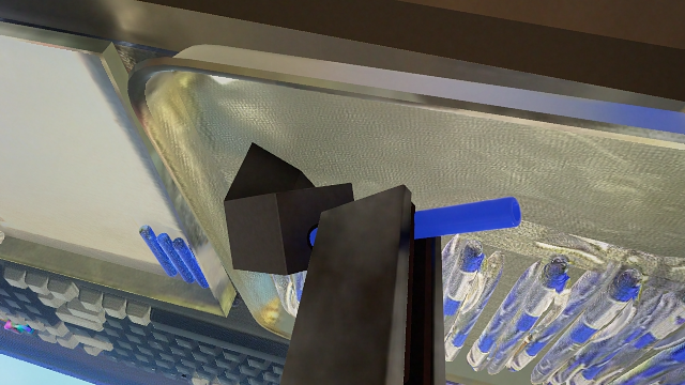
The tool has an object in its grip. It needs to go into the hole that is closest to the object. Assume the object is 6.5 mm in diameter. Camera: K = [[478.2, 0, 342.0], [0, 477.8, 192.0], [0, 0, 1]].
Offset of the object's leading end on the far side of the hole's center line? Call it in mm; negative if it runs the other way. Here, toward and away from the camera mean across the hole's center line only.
-4.0
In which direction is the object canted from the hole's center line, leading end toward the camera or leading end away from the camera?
toward
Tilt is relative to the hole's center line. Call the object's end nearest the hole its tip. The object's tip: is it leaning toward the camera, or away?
toward
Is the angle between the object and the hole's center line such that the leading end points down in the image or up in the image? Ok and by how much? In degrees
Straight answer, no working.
down, 6°
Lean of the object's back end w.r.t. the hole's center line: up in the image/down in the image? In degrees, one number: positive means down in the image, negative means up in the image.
-6
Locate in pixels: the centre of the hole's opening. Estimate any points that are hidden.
[319, 238]
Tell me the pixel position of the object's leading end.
[314, 239]
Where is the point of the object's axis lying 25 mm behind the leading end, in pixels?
[389, 228]
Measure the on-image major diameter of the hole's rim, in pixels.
30 px
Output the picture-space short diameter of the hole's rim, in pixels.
25 px
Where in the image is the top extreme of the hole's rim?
[319, 223]
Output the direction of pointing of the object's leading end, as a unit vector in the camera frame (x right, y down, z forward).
[-0.77, 0.16, 0.61]
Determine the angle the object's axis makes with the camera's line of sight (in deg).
48°
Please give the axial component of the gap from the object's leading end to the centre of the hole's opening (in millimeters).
3.5 mm
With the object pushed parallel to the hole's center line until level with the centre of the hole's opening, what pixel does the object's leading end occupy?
[307, 239]
